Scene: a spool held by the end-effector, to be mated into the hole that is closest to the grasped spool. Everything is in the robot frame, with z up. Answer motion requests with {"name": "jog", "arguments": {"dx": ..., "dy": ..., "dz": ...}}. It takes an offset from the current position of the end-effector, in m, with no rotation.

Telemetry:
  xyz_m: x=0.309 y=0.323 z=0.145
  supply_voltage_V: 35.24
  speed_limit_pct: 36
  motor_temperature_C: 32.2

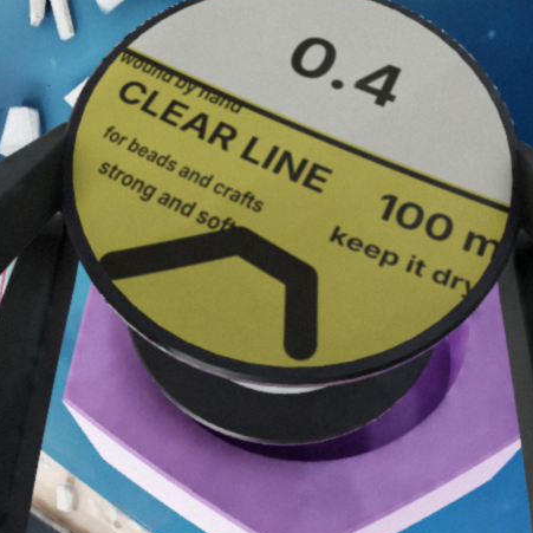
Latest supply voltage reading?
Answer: 35.24 V
